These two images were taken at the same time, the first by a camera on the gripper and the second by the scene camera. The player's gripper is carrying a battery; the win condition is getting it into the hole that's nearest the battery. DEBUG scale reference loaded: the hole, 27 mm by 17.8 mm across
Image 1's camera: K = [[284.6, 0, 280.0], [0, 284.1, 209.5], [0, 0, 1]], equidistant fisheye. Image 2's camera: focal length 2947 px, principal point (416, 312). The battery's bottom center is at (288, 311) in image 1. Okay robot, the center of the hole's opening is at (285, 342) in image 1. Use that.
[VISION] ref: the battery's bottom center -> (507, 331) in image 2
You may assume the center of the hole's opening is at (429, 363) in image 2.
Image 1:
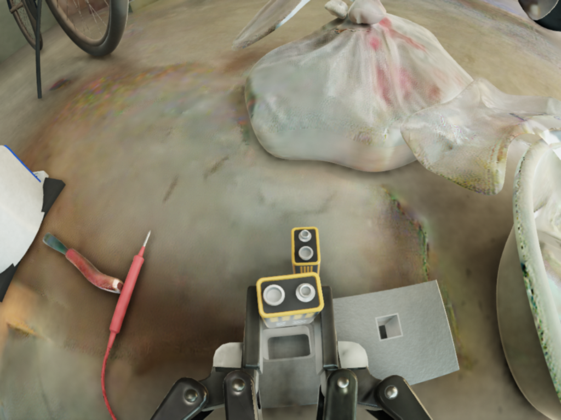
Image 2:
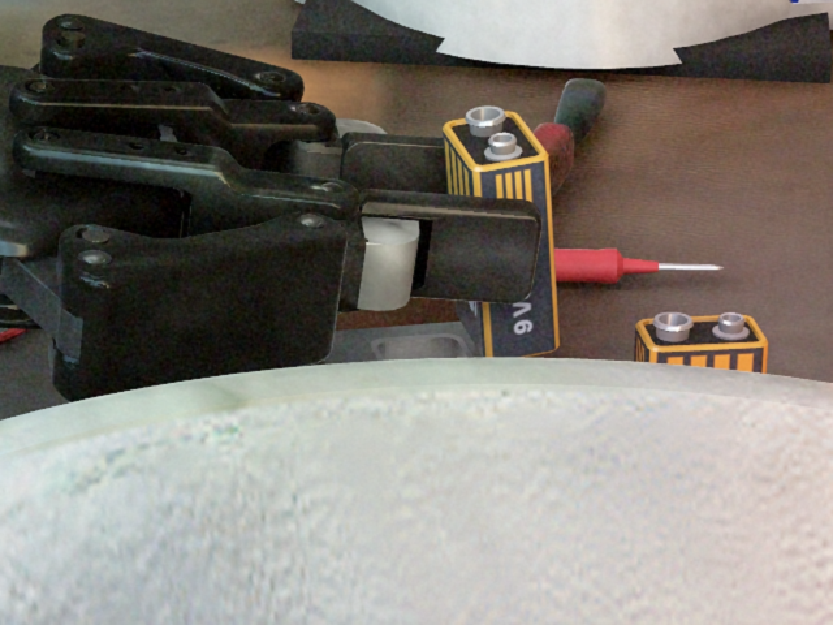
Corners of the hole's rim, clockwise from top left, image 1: (260, 329), (308, 324), (312, 355), (262, 359)
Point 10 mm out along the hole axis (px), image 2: (429, 320)
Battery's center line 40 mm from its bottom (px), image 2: (496, 160)
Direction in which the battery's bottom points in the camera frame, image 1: [0.01, 0.49, 0.87]
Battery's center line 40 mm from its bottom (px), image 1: (289, 296)
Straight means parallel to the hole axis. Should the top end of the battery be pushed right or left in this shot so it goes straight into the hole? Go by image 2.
Right.
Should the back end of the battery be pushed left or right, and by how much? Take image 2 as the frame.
Right, 5°
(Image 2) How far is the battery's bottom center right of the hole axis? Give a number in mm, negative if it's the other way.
17
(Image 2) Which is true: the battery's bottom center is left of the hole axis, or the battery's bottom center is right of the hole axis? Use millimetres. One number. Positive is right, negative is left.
17
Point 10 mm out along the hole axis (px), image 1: (284, 340)
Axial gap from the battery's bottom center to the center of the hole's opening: 7 mm
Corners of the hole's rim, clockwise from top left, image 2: (374, 342), (454, 336), (485, 385), (402, 392)
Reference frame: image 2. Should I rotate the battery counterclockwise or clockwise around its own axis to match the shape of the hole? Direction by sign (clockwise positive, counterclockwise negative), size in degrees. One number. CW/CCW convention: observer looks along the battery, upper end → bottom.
2
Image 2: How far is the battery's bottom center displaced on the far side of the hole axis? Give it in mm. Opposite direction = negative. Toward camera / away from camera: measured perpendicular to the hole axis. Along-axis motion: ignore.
1
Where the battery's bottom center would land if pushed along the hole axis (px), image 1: (288, 314)
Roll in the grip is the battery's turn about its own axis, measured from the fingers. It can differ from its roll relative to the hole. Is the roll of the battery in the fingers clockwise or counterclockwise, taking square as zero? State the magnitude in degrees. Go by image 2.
Counterclockwise, 7 degrees
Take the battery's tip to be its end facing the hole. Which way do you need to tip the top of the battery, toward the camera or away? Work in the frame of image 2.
away
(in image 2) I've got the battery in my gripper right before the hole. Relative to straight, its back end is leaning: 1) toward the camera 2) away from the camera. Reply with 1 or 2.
1
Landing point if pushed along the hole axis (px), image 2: (506, 363)
